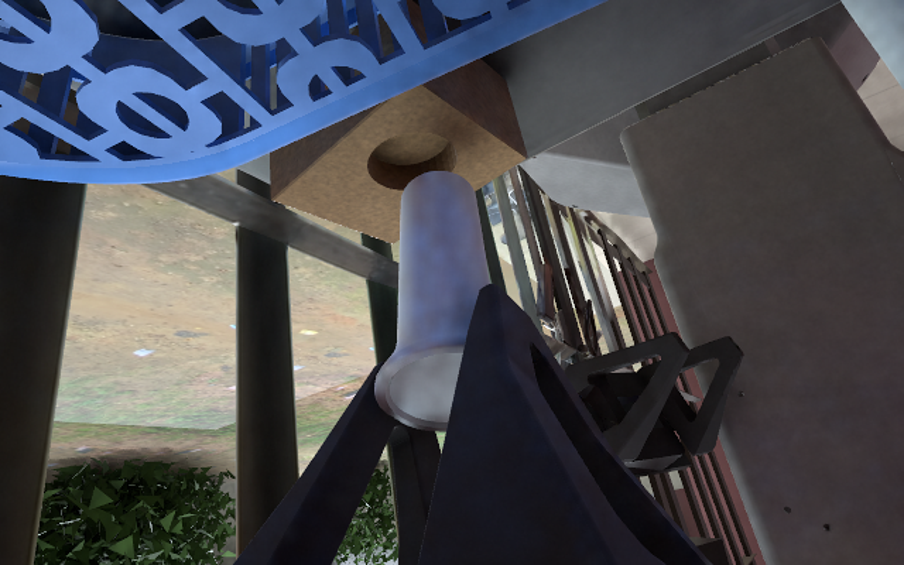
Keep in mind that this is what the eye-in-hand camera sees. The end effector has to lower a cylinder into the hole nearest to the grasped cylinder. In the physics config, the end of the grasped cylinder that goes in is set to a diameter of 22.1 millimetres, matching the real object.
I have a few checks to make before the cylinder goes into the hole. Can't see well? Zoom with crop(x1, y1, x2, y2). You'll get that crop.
crop(200, 70, 630, 500)
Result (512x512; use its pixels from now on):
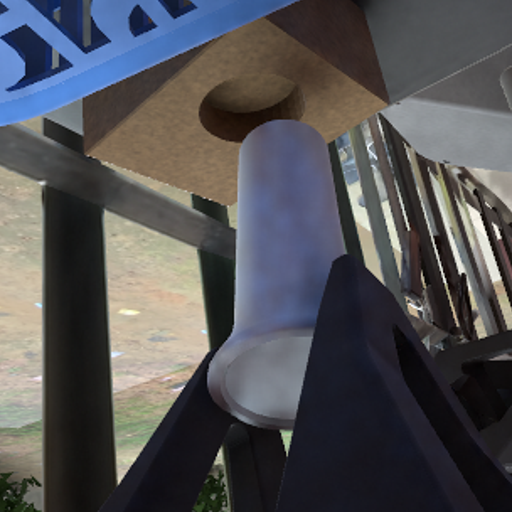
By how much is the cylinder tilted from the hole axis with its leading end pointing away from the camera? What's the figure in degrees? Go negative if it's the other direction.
21
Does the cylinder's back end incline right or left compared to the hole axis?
Left
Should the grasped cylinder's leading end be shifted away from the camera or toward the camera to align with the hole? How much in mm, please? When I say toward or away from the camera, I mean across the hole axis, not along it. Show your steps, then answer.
Leading end at (283,156), hole at (253,110)
Gap along the axis ≈ 17.2 mm
Pushed straight in, it lands at (273,101)
Its miss has a component of 5.9 px toward the camera
Scale that way ≈ 2.45 px/mm
Offset = 5.9 / 2.45 = 2.4 mm
Answer: 2.4 mm away
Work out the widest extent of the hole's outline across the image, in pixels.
108
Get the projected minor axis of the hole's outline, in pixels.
68
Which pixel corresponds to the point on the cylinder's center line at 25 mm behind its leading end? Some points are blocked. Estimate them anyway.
(288,224)
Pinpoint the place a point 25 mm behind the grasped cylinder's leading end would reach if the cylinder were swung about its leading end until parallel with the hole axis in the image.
(301,247)
